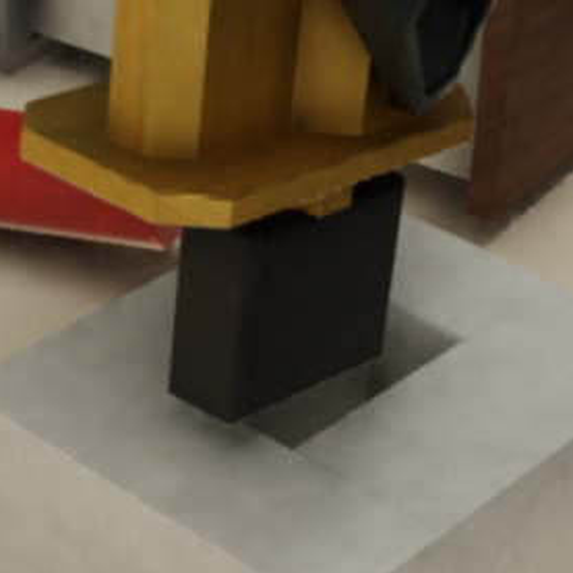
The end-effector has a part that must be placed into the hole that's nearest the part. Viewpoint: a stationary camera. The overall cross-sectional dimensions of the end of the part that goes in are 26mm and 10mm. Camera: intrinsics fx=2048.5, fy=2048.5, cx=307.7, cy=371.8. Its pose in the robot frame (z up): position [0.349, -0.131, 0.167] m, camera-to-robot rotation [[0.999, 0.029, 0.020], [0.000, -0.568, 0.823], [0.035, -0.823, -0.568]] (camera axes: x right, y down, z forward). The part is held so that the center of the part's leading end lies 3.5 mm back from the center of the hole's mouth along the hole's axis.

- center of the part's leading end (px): (276, 377)
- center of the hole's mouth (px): (334, 365)
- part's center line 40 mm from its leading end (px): (314, 33)
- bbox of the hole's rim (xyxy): [199, 292, 463, 447]
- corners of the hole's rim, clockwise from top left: (199, 394), (371, 292), (463, 337), (292, 447)
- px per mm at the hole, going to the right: 8.7
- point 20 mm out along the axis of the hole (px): (342, 214)
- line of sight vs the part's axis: 61.2 degrees
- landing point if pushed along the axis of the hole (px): (275, 403)
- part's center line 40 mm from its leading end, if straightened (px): (287, 47)
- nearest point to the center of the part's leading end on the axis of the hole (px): (335, 339)

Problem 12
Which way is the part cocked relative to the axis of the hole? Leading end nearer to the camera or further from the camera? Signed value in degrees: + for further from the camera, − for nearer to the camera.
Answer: -6.0

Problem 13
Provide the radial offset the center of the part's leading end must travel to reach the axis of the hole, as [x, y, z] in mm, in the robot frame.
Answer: [6.6, 7.9, 0.0]

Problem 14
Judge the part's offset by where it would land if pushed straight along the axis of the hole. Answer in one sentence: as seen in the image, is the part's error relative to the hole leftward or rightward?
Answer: Its error is leftward.

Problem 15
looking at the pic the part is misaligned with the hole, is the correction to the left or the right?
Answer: to the right

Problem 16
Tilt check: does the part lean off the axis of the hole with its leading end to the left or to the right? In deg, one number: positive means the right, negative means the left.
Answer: -3.8

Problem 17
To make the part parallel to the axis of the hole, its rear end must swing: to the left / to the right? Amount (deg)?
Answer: left, 3.8 degrees

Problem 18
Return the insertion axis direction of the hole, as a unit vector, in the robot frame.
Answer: [0.00, 0.00, -1.00]

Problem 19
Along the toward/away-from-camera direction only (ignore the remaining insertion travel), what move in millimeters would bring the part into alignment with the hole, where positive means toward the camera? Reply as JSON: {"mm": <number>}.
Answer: {"mm": -8.0}

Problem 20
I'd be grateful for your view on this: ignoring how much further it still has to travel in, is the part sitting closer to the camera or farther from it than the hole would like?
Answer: closer

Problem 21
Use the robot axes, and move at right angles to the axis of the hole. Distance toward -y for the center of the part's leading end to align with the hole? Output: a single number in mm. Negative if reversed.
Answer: -7.9
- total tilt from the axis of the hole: 7.1 degrees
